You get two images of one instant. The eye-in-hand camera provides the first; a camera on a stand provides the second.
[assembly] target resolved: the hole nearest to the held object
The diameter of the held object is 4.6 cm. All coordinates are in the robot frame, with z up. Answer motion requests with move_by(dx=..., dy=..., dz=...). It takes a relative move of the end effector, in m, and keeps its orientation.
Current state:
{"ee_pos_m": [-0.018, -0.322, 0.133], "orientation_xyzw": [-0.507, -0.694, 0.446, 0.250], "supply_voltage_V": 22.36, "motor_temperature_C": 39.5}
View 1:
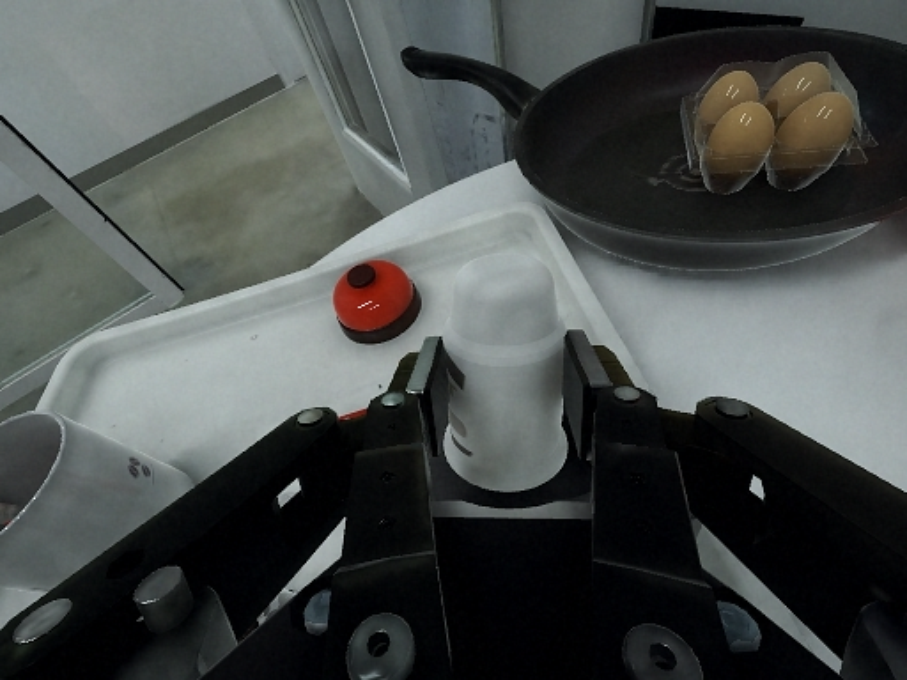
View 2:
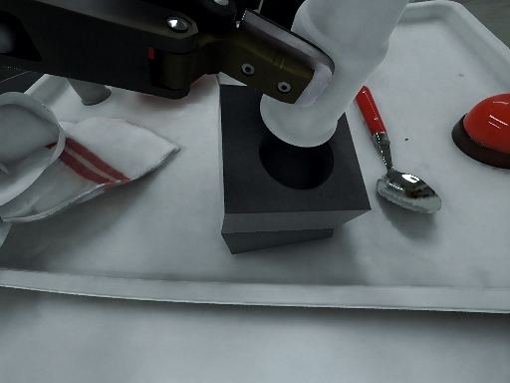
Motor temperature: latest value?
39.5 C

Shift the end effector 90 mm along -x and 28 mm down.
move_by(dx=-0.090, dy=0.000, dz=-0.028)
